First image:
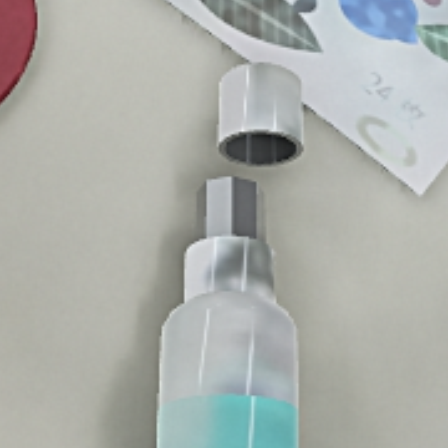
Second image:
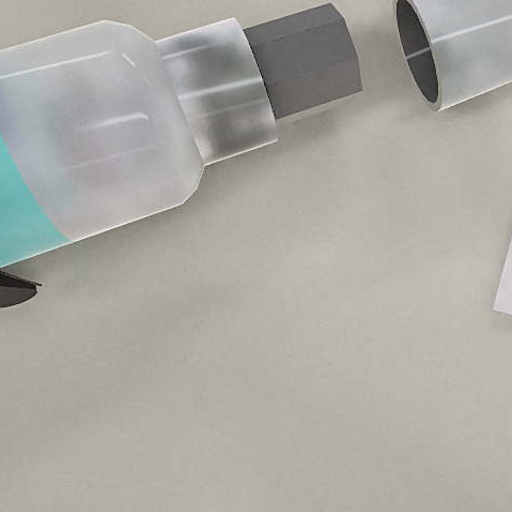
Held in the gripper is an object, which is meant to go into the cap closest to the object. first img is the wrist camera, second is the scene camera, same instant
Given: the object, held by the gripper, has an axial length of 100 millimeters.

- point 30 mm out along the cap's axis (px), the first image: [260, 246]
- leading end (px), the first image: [230, 193]
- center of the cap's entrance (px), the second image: [416, 52]
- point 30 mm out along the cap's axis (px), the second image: [280, 106]
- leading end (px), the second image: [343, 53]

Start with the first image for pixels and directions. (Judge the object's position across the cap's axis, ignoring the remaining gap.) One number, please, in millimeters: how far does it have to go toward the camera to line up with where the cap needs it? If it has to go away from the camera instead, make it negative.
+2.7 mm

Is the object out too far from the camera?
Yes
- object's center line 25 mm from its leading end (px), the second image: [231, 89]

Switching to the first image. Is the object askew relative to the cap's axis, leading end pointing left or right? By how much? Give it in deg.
1.1 degrees left
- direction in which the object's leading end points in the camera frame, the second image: [0.91, -0.37, 0.17]
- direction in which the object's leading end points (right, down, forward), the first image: [0.04, -0.91, 0.41]
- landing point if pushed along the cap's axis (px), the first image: [231, 152]
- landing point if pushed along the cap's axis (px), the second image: [400, 30]
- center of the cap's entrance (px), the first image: [260, 149]
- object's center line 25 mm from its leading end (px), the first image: [230, 272]

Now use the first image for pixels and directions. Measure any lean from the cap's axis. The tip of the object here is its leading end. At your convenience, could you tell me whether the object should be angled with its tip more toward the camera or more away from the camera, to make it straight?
Toward
